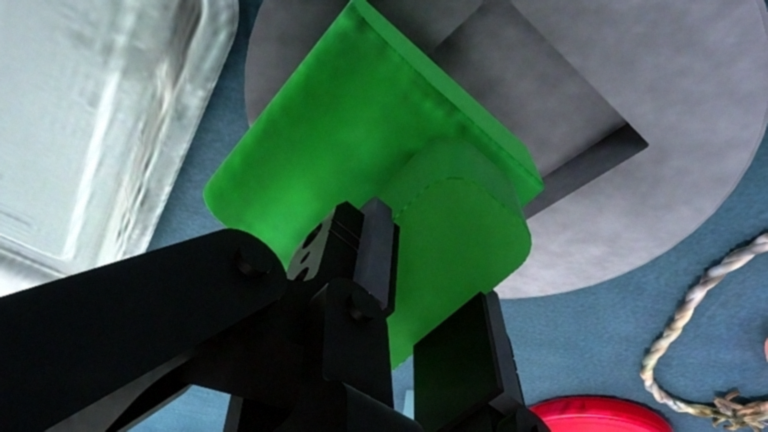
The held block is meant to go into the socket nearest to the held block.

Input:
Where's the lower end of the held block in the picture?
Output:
(369, 157)
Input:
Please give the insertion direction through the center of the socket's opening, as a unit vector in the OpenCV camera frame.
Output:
[0.15, -0.68, 0.71]
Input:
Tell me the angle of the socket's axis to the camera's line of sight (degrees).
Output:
36
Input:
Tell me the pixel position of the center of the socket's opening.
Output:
(486, 143)
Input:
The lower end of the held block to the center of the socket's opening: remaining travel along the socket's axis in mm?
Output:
18 mm
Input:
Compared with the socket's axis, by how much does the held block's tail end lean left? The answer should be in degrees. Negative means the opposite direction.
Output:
-5
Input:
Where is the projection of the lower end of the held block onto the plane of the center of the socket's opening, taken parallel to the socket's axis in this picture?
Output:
(379, 122)
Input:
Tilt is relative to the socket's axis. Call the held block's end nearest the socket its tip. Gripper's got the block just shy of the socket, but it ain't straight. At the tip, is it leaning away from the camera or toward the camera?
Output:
Away
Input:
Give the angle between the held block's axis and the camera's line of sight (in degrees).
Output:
23
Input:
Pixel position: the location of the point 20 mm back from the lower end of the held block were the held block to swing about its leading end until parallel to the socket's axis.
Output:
(356, 203)
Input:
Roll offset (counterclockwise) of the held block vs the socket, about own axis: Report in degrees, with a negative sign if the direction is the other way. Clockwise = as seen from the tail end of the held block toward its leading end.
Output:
1
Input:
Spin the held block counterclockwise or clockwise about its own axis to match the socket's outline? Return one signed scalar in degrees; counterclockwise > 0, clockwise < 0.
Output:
-1
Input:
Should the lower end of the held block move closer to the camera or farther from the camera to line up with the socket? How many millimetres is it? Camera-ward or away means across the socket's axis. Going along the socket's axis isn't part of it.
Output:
2 mm farther
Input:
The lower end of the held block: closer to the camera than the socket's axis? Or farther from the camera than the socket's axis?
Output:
Closer
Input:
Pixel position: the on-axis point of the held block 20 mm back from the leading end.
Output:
(364, 188)
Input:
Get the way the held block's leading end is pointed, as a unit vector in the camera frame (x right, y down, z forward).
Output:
[0.05, -0.48, 0.87]
